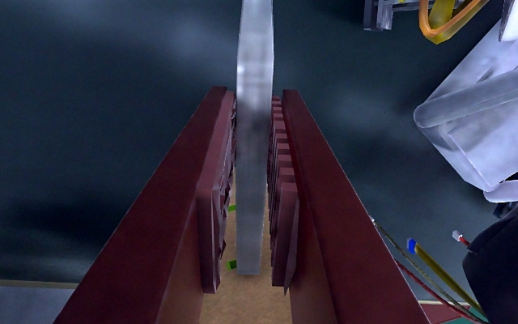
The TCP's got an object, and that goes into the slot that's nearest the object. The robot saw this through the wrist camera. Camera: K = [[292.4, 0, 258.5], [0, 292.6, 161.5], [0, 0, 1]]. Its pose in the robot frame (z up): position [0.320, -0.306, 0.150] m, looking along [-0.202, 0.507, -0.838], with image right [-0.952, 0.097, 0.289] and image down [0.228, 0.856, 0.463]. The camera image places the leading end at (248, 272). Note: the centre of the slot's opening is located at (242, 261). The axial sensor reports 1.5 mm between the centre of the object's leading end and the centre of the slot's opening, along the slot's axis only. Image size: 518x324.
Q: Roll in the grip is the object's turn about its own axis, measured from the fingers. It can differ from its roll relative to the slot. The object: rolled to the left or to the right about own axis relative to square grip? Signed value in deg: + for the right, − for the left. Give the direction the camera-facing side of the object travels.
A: 1
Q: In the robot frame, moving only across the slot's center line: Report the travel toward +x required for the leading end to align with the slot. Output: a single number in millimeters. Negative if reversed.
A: 1
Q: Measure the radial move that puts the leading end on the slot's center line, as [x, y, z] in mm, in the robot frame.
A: [0.6, 0.0, -6.6]
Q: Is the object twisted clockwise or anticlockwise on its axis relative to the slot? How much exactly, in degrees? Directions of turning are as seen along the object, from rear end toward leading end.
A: Clockwise, 15°
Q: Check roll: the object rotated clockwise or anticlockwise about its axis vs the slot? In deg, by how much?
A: Clockwise, 15°
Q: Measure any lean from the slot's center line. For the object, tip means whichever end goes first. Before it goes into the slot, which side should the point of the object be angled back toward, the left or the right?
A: It should be angled back toward the right.
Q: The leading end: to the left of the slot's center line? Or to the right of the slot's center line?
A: Right
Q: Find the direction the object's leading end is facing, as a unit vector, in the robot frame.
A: [0.14, 0.99, -0.06]
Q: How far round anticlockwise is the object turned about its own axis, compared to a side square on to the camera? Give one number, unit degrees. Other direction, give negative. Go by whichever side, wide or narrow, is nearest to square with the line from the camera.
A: 2
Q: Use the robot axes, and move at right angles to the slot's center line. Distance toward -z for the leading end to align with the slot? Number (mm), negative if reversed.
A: 7
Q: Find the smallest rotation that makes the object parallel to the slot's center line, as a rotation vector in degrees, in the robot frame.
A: [3, 0, 8]
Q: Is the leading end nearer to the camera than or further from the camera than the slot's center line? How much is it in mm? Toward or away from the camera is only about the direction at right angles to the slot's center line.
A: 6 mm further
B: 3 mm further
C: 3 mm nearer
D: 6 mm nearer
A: D
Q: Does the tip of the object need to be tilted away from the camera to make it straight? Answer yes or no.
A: no
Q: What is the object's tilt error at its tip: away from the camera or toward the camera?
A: The tip is off by 2° away from the camera.
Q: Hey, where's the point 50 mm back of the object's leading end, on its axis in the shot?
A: (253, 154)
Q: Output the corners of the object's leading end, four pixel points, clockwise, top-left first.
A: (236, 269), (259, 269), (259, 274), (236, 274)
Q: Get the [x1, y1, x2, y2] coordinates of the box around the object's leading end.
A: [236, 269, 259, 274]
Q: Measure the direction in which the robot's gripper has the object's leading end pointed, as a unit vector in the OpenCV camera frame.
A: [-0.05, 0.85, 0.52]
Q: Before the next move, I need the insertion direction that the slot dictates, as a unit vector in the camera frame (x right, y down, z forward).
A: [0.10, 0.86, 0.51]
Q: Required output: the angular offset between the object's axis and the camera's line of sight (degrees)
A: 38°
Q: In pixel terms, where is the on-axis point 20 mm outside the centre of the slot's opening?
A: (235, 223)
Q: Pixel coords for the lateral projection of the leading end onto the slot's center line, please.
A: (242, 259)
